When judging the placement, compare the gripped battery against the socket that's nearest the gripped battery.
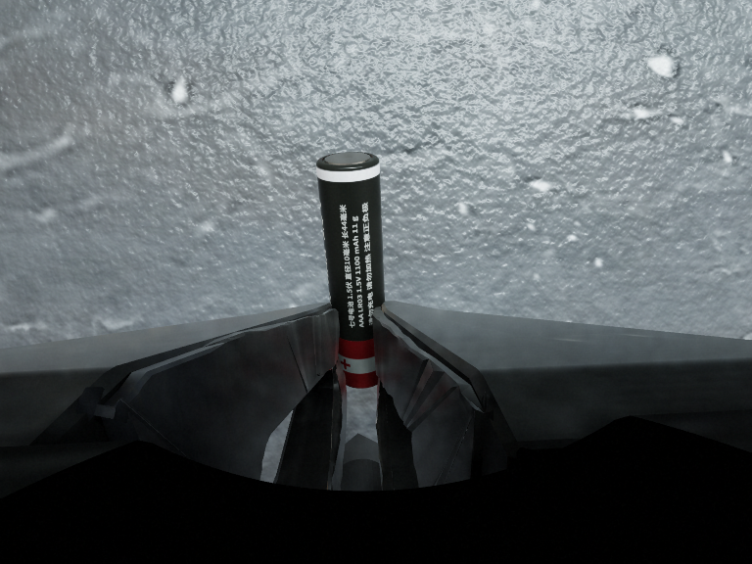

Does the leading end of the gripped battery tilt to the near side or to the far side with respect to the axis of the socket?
Far side
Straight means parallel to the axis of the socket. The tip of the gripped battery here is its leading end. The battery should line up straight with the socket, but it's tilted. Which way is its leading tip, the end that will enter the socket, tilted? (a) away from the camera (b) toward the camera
a
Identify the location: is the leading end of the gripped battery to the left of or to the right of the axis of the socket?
Right
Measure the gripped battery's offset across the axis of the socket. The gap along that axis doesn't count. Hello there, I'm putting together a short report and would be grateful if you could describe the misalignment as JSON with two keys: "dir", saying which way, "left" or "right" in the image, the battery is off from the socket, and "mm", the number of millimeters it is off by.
{"dir": "right", "mm": 1.9}
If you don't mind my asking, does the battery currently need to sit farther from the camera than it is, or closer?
farther
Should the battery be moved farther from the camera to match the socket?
Yes
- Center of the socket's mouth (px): (360, 477)
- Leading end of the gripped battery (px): (363, 377)
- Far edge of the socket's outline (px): (359, 458)
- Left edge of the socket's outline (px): (333, 480)
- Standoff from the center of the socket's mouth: 27.7 mm
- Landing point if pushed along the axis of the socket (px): (369, 483)
